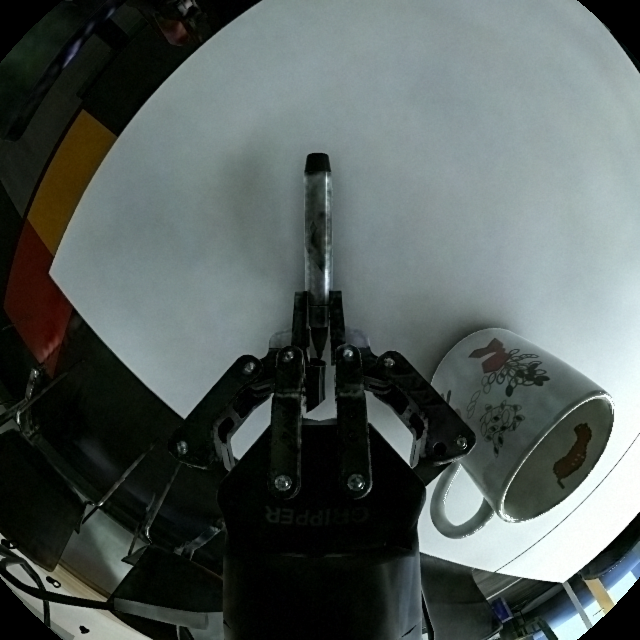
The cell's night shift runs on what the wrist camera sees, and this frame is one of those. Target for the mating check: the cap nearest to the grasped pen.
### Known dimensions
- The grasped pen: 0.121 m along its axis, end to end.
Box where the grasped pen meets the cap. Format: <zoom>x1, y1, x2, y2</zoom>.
<zoom>250, 290, 350, 390</zoom>
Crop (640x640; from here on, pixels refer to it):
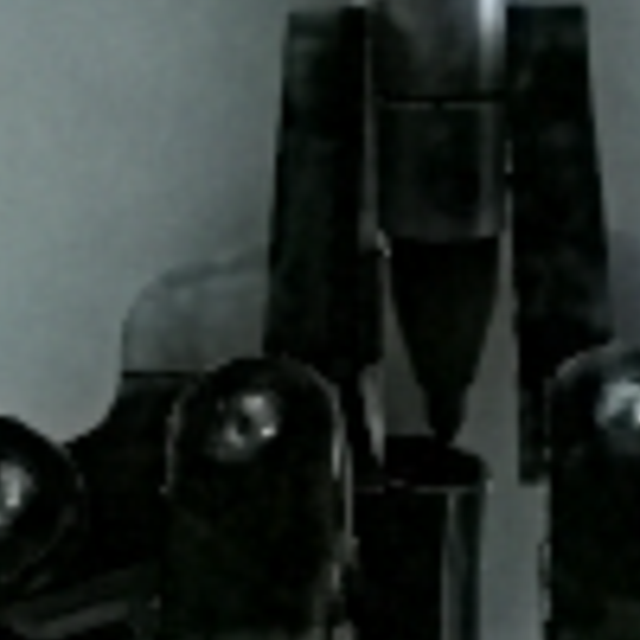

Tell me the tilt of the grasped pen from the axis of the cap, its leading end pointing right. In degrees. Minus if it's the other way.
11

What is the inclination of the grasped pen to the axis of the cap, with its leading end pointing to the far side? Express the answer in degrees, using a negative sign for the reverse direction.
7

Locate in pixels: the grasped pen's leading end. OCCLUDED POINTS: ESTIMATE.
(445, 442)

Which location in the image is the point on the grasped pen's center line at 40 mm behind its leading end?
(441, 42)

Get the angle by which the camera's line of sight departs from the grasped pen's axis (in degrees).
63°

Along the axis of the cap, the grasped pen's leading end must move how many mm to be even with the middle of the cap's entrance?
3.8 mm

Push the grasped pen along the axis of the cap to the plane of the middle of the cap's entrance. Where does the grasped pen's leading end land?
(438, 478)

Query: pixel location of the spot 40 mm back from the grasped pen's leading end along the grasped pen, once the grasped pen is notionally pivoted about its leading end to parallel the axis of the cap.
(526, 40)
